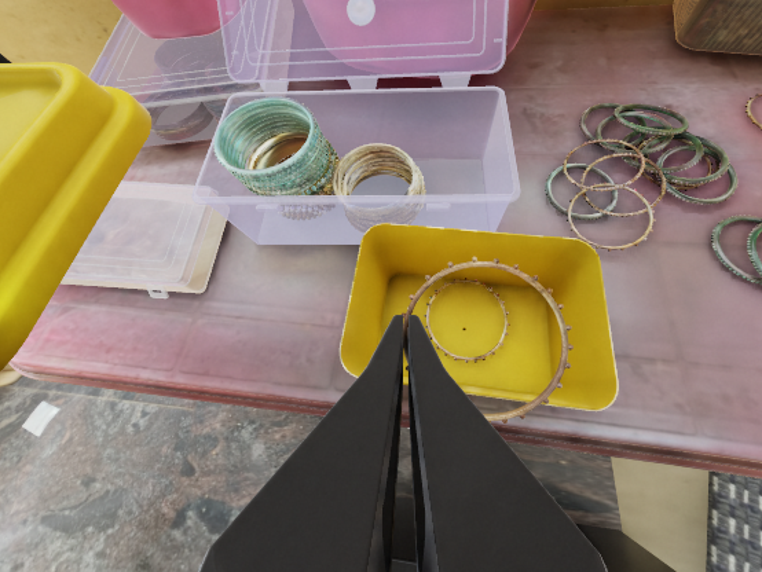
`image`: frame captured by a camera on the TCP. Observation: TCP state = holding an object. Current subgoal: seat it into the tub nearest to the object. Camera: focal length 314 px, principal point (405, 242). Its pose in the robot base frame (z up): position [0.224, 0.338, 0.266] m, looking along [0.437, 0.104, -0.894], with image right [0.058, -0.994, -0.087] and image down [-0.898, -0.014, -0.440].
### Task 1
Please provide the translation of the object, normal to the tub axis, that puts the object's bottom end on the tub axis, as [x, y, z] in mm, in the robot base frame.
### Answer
[24.7, -2.3, 0.0]
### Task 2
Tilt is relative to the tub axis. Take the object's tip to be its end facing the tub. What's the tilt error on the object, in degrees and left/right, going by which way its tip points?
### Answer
7° right
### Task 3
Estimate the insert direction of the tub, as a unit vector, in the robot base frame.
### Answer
[0.00, 0.00, -1.00]
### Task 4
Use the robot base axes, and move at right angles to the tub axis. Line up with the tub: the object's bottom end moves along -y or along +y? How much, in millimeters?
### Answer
2.3 mm -y
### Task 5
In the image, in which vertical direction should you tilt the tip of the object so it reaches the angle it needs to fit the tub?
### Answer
Down
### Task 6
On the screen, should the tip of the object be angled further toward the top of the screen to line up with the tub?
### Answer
No
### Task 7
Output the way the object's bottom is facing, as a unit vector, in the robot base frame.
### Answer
[0.48, -0.09, -0.87]
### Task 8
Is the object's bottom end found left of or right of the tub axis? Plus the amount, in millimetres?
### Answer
3.7 mm left
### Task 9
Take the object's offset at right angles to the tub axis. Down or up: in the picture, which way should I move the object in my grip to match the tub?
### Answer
up
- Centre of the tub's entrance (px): (472, 303)
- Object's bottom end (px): (481, 339)
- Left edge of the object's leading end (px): (399, 337)
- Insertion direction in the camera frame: [0.09, 0.44, 0.89]
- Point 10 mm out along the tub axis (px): (474, 297)
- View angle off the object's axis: 20°
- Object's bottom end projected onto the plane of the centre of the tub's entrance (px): (469, 354)
